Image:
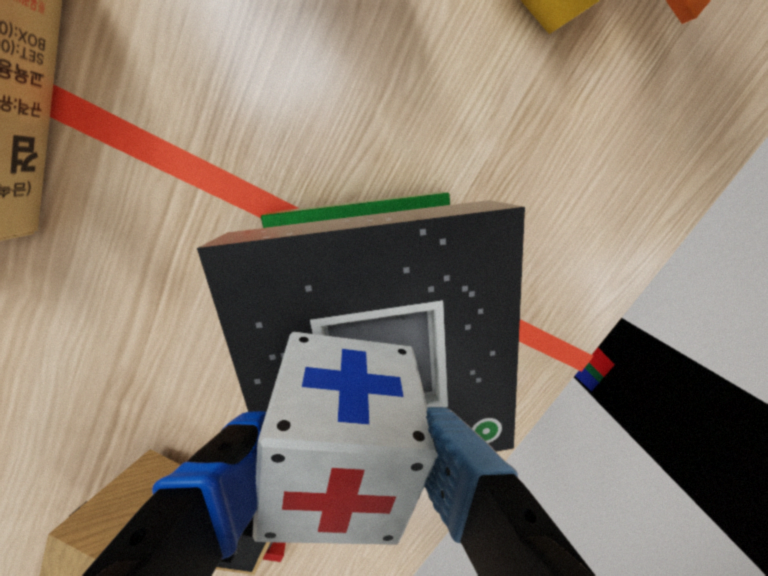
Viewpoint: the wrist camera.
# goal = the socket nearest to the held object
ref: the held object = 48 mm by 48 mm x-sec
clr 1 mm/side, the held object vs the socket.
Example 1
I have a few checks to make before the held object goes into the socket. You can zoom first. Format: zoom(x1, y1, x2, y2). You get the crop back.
zoom(160, 240, 480, 560)
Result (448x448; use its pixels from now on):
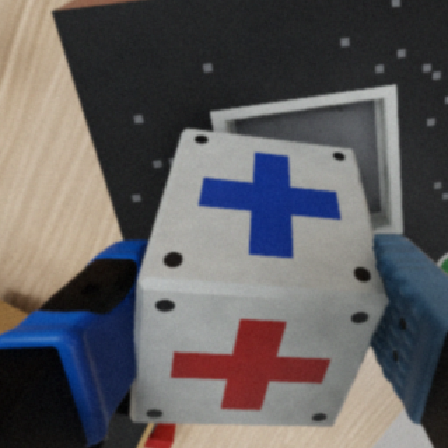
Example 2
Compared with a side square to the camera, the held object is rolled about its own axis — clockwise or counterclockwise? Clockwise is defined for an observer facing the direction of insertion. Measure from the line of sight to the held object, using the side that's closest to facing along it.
clockwise
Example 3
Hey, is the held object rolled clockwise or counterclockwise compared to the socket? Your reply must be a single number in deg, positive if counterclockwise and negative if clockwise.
-17
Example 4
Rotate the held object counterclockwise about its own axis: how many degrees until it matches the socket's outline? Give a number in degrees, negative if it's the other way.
17
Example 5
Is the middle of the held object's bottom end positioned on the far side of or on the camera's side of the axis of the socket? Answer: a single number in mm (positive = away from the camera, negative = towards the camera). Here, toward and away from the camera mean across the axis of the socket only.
-2.6
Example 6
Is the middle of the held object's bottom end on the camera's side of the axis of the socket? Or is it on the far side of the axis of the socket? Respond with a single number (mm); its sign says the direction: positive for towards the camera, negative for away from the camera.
2.6
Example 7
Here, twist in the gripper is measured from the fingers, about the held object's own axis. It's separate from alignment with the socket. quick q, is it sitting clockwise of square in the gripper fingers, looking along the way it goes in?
yes
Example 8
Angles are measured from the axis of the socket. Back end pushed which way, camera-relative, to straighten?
Toward the camera.
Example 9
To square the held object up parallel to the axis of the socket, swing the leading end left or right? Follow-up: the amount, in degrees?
left, 3°
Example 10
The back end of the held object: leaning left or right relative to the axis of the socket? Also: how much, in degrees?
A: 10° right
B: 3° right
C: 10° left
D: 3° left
D
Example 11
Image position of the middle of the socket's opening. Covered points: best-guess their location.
(314, 177)
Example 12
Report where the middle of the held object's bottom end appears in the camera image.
(258, 199)
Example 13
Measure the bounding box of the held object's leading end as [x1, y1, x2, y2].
[170, 124, 355, 260]
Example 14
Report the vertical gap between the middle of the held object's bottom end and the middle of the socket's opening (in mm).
11.5 mm
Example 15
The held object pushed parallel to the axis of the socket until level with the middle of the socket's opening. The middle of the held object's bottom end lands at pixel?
(258, 178)
